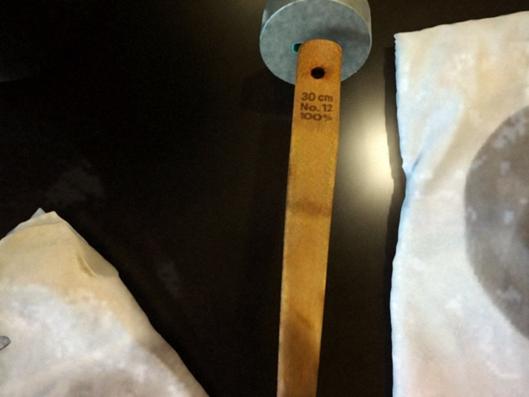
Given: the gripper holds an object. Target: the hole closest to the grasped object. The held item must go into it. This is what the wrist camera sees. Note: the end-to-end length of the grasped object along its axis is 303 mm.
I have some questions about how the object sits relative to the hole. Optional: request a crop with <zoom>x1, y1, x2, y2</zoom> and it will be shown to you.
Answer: <zoom>190, 0, 460, 270</zoom>
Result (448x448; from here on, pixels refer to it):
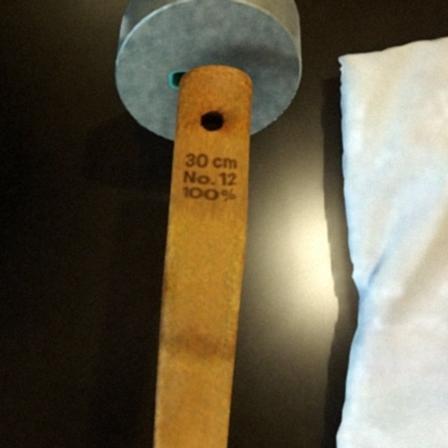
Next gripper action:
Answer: Tilt the object's rear end 7 deg toward the viewer, pivoting on its leading end. Move the object 3.0 mm to the left and 11.5 mm away from the viewer. Then guide it straight in.
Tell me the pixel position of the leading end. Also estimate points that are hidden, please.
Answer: (216, 72)
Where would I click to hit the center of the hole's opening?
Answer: (206, 81)
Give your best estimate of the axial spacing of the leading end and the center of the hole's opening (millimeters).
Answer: 8.8 mm
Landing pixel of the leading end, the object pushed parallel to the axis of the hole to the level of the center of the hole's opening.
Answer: (216, 52)
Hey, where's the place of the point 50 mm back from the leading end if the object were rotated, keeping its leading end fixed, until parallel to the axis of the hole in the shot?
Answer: (210, 203)
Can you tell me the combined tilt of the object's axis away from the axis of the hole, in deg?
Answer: 7 deg
